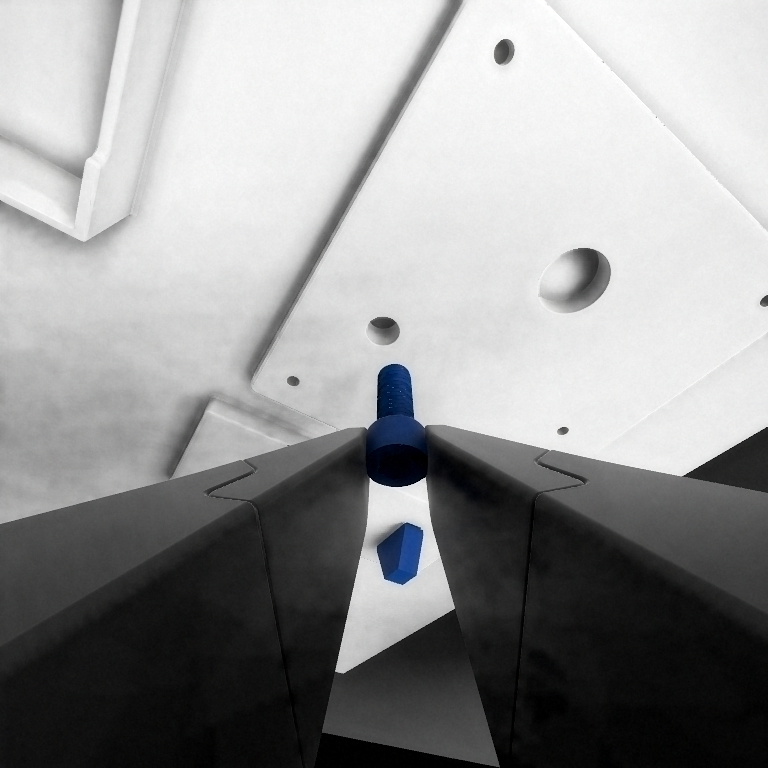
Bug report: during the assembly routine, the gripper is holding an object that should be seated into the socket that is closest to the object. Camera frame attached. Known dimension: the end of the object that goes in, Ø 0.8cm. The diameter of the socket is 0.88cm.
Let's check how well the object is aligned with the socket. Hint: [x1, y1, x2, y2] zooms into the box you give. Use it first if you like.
[280, 260, 510, 490]
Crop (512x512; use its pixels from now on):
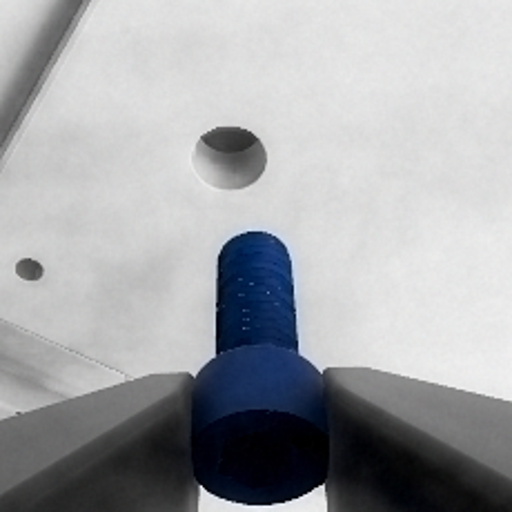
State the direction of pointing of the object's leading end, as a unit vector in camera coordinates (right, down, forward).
[0.00, -0.62, 0.79]
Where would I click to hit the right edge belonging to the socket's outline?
[265, 159]
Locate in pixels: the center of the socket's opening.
[228, 159]
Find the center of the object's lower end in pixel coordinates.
[254, 261]
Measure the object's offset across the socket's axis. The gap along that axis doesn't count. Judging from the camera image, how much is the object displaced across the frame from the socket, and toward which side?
2.9 mm toward the right
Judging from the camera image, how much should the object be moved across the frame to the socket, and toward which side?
2.9 mm toward the left
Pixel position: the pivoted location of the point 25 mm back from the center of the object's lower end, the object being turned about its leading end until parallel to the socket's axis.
[257, 435]
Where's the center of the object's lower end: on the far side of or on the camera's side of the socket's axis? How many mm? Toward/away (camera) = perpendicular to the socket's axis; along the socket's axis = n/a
Far side, 2.5 mm
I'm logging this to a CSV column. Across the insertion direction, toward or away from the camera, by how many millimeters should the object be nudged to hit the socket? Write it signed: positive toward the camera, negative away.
2.5
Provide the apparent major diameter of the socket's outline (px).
73 px
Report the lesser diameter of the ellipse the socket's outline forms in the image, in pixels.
63 px
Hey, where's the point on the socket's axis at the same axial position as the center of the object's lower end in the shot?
[227, 242]
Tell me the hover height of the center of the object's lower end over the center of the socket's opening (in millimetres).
17.0 mm
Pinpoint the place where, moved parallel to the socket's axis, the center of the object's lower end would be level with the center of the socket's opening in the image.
[252, 177]
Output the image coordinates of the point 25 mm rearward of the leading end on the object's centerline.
[259, 434]
